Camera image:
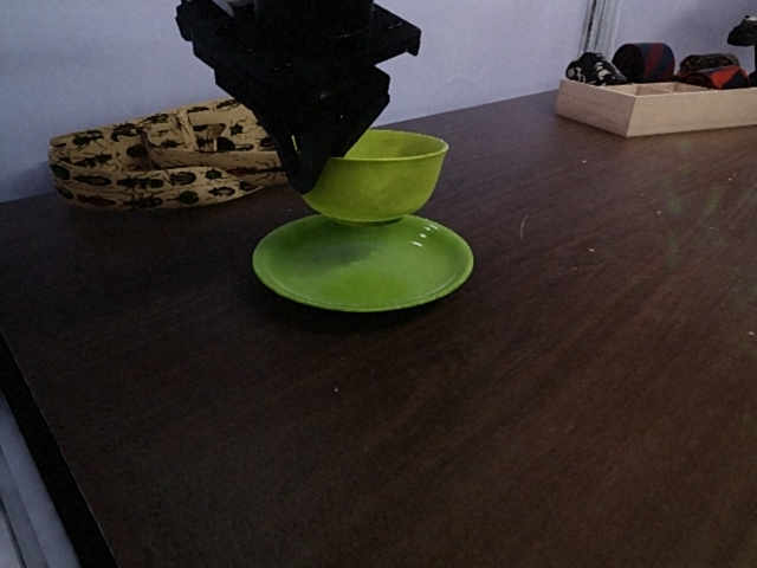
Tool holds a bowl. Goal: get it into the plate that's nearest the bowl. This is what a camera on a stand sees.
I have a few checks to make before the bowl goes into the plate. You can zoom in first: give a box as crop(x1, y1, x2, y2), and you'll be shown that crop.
crop(200, 30, 600, 430)
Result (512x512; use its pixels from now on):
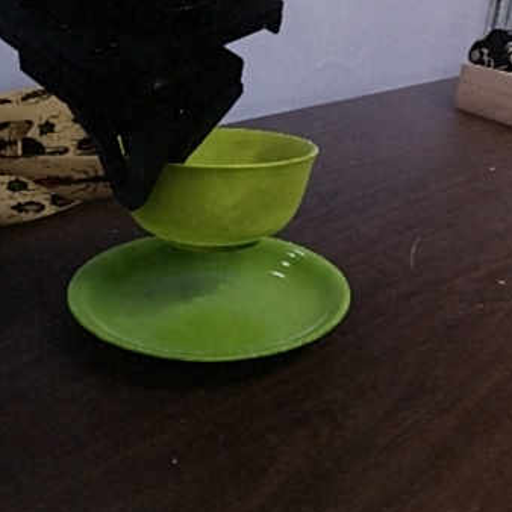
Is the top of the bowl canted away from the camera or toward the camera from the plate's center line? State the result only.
Away
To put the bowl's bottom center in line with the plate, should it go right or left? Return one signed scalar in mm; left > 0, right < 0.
1
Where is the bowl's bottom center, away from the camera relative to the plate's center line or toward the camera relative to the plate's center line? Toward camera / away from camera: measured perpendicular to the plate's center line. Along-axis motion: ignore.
Away
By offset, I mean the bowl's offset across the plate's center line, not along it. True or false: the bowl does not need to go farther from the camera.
True
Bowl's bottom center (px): (212, 236)
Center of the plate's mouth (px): (209, 283)
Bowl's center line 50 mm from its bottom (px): (213, 145)
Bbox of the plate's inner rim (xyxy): [76, 233, 340, 353]
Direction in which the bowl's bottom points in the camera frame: [-0.02, 0.91, 0.42]
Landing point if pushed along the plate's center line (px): (212, 264)
